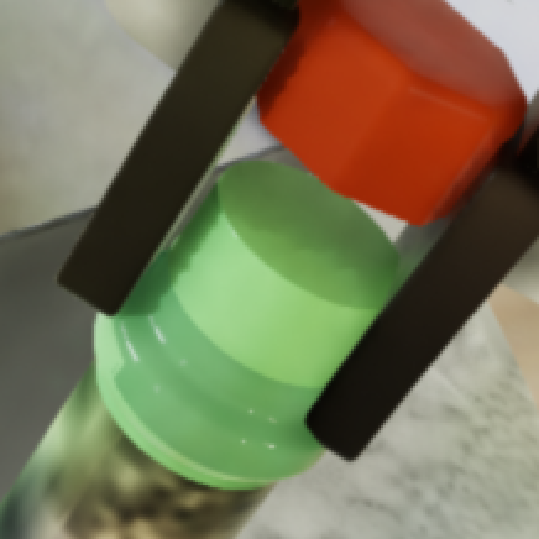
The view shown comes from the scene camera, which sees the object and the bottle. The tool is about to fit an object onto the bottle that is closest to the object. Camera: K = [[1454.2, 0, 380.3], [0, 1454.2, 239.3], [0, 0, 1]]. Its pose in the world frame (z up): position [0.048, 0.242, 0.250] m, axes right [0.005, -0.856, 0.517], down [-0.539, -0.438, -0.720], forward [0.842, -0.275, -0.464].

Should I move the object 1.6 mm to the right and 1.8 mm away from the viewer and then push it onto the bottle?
Not yet. That move goes the wrong way. Move the object 1.6 mm to the right and 1.8 mm toward the viewer. Then push it straight on.

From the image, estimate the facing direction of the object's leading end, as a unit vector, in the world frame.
[-0.01, 0.00, -1.00]

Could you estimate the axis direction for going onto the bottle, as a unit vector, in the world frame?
[0.00, 0.00, -1.00]

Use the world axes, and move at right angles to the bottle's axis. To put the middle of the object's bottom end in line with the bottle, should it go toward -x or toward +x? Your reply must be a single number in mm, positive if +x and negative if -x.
-2.2

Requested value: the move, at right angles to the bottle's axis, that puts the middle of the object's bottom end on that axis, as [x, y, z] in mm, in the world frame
[-2.2, -1.1, 0.0]

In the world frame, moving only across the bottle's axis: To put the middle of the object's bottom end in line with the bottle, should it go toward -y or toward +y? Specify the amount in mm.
-y, 1.1 mm
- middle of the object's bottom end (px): (356, 140)
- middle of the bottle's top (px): (314, 231)
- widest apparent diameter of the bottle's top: 218 px
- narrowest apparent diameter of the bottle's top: 105 px
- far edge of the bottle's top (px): (341, 190)
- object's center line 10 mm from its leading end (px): (410, 61)
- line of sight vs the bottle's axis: 61.1 degrees
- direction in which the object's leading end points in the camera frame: [-0.52, 0.72, 0.46]
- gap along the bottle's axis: 10.1 mm
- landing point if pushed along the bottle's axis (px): (305, 215)
